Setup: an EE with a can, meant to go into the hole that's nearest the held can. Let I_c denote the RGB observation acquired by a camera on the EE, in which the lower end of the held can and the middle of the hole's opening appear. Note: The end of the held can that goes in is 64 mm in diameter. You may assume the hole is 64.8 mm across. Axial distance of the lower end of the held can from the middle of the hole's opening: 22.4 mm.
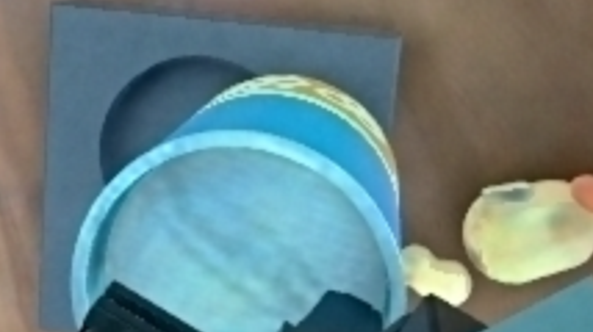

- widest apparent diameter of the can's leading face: 225 px
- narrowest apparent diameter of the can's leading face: 214 px
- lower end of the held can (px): (285, 185)
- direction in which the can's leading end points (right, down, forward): [0.09, -0.16, 0.98]
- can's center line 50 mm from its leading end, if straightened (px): (257, 246)
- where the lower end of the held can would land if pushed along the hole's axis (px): (294, 166)
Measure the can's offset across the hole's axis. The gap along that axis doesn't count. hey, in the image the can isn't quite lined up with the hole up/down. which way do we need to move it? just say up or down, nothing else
up
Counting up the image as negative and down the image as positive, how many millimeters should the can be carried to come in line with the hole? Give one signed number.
-2.0 mm
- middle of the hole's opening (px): (199, 157)
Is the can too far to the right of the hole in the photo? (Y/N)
Y
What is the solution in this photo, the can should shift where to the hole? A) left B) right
A
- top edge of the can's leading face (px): (284, 74)
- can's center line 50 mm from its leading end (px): (257, 247)
